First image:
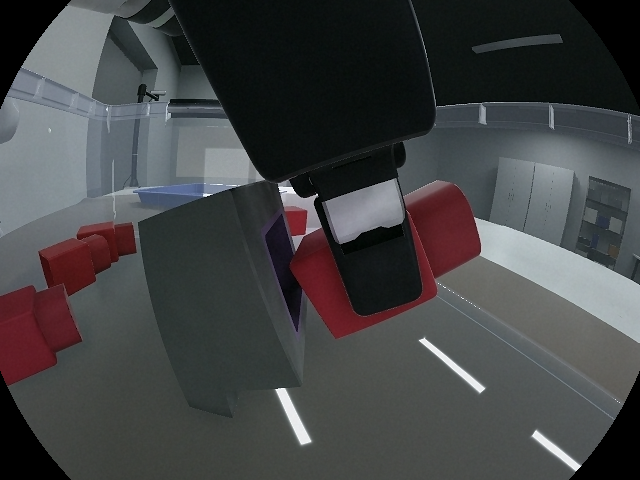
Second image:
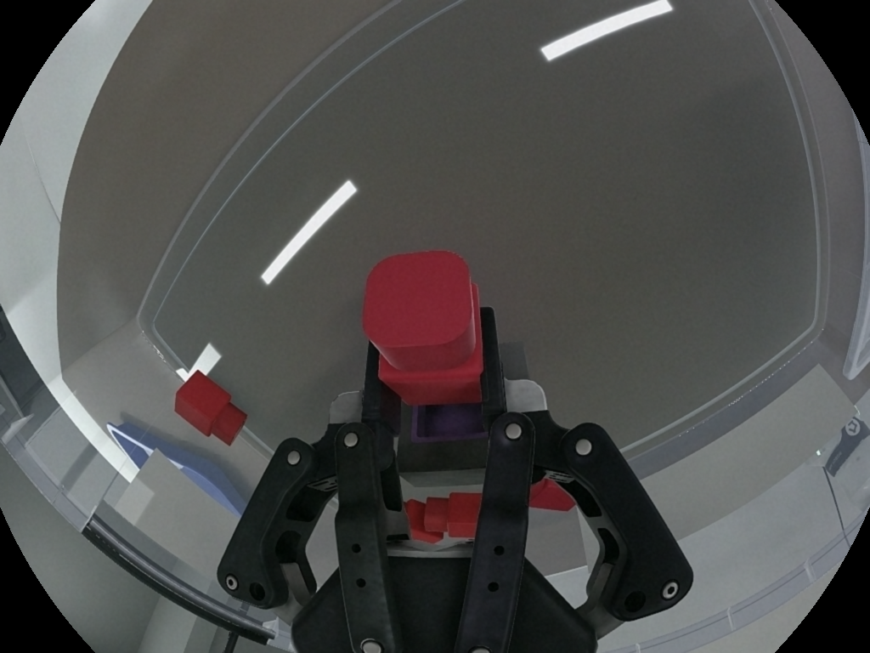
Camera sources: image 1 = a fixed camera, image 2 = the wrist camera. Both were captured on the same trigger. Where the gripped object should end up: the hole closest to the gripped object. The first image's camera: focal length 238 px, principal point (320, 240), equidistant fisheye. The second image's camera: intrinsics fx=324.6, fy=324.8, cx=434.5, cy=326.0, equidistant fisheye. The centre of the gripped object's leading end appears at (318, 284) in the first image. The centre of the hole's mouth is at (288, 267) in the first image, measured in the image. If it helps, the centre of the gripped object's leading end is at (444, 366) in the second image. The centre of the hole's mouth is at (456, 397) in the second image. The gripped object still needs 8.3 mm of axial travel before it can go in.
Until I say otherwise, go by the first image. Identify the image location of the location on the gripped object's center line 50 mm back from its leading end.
(440, 225)

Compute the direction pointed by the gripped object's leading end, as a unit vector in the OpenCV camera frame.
[-0.88, 0.44, 0.21]

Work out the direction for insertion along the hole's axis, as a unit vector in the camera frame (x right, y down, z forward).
[-0.97, 0.22, 0.06]

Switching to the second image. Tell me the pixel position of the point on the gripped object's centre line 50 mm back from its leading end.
(421, 308)

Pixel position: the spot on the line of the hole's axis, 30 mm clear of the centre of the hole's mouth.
(440, 356)

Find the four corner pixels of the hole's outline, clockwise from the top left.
(420, 369), (493, 359), (500, 430), (416, 437)

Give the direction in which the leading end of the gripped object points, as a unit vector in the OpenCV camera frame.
[0.16, 0.43, 0.89]

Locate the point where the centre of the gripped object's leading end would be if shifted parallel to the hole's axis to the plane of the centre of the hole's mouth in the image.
(448, 377)

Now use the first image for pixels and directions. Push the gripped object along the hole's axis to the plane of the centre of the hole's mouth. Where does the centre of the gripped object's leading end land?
(296, 288)

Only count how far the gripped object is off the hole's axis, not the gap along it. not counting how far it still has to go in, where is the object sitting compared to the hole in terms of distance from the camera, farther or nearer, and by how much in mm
farther, 7.4 mm

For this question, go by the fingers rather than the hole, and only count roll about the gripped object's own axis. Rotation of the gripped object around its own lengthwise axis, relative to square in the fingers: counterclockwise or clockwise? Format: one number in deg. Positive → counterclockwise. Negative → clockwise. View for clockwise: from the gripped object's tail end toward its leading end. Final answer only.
-2

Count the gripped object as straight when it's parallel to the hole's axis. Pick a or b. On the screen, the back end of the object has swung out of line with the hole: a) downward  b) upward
b

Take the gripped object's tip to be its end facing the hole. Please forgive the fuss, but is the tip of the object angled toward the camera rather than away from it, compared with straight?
No

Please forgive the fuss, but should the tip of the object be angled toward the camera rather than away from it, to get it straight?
Yes

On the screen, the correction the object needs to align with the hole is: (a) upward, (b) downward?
(a) upward

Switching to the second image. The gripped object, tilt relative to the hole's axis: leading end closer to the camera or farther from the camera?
farther

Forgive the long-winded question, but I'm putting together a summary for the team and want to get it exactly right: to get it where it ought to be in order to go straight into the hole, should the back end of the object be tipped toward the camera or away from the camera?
Away
